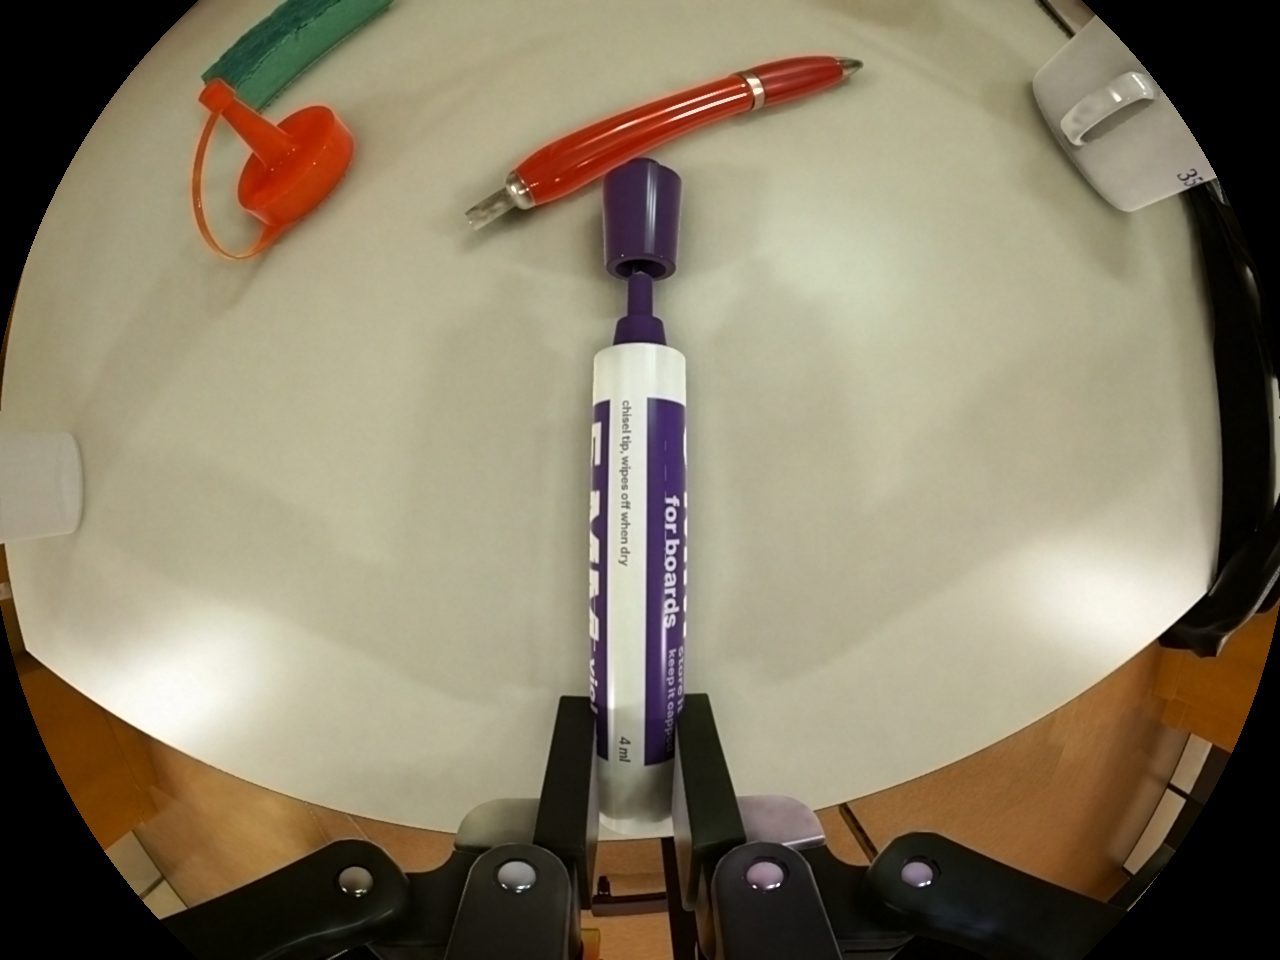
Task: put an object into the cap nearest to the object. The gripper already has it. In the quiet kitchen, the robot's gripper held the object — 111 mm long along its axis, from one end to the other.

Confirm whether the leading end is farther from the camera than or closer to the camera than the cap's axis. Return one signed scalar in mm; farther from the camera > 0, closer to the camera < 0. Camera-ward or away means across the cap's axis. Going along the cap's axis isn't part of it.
-7.7

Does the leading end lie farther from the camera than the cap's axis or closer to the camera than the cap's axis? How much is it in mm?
7.7 mm closer

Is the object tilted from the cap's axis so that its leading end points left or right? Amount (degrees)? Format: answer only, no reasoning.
1° left

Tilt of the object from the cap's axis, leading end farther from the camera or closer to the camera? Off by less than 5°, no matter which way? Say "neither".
farther

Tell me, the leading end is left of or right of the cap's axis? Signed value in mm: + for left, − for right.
0.1
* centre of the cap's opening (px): (640, 269)
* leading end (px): (640, 271)
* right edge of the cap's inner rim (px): (666, 270)
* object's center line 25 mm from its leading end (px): (639, 388)
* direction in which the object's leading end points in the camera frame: [0.01, -1.00, 0.07]
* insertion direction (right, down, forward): [0.02, -1.00, -0.04]
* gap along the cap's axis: 3.8 mm
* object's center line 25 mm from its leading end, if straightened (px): (638, 391)
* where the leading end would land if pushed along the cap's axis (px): (640, 254)
